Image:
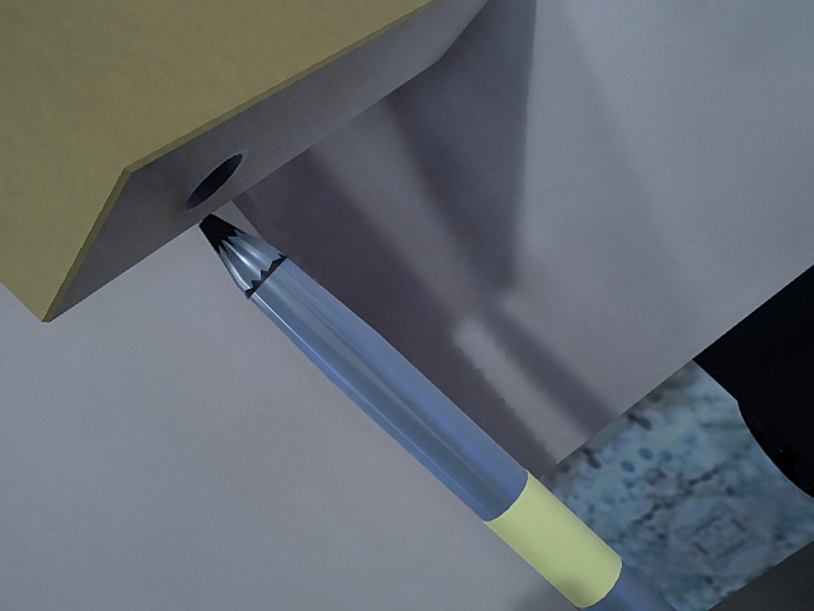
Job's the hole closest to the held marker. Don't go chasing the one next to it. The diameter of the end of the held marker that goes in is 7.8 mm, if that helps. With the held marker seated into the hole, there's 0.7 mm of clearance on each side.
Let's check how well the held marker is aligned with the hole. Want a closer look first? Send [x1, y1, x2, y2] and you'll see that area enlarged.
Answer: [120, 30, 470, 380]
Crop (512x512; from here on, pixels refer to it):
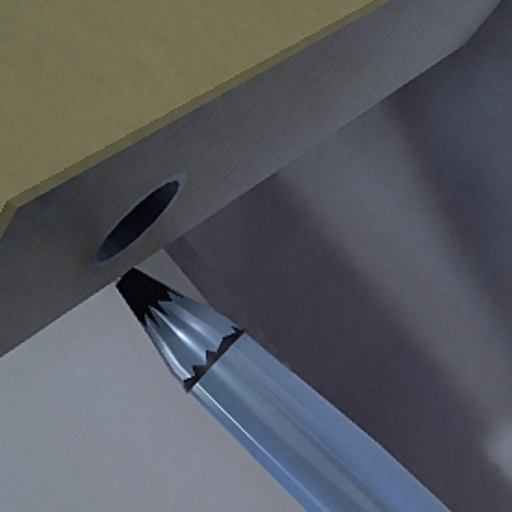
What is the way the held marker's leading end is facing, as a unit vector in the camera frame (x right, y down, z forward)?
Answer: [-0.72, -0.68, -0.12]
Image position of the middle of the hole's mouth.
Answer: (137, 221)
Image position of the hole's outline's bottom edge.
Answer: (96, 261)
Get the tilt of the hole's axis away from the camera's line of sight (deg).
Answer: 78.1
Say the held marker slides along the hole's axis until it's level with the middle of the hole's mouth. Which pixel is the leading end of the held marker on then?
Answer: (107, 259)
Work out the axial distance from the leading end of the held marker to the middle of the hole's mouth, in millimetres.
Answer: 2
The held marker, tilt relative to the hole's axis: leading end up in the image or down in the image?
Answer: down
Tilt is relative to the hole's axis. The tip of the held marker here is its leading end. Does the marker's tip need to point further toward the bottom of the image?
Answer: No
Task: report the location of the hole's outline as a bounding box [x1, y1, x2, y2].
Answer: [95, 180, 179, 261]
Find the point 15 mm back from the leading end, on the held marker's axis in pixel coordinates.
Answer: (257, 399)
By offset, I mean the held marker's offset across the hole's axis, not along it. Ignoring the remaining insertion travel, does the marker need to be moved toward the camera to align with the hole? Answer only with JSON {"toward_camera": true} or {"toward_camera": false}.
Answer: {"toward_camera": true}
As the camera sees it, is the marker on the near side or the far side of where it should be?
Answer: the far side
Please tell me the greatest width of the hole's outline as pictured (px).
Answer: 114
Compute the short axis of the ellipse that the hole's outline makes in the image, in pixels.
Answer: 24
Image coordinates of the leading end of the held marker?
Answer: (124, 276)
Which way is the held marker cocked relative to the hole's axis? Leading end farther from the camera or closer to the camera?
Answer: closer
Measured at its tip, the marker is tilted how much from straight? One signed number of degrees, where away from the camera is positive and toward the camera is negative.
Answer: -3.9°
